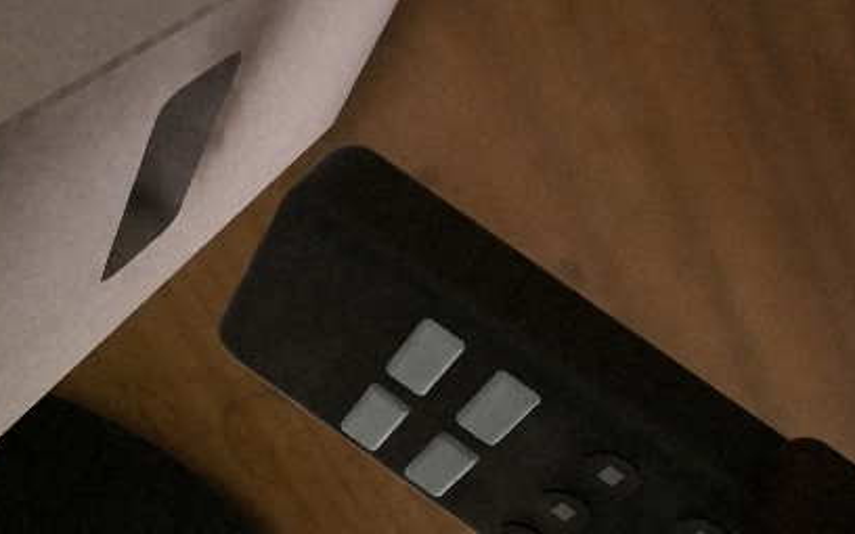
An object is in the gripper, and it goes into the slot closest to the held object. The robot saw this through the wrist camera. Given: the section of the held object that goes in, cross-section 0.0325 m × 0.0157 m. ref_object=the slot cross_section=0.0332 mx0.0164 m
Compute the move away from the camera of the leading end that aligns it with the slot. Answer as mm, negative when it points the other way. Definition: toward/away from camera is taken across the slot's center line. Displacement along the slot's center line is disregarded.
-4.6

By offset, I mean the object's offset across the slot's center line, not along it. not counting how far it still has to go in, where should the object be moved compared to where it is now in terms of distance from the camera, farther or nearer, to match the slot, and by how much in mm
nearer, 4.6 mm
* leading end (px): (269,237)
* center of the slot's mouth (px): (169,171)
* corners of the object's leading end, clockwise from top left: (277,190), (339,129), (263,273), (204,338)
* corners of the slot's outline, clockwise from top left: (162,100), (247,42), (174,222), (96,289)
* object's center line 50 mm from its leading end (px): (598,471)
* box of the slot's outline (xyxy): [96, 42, 247, 289]
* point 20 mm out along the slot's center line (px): (303,266)
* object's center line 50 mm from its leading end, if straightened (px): (597,472)
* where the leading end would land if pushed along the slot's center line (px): (180,173)
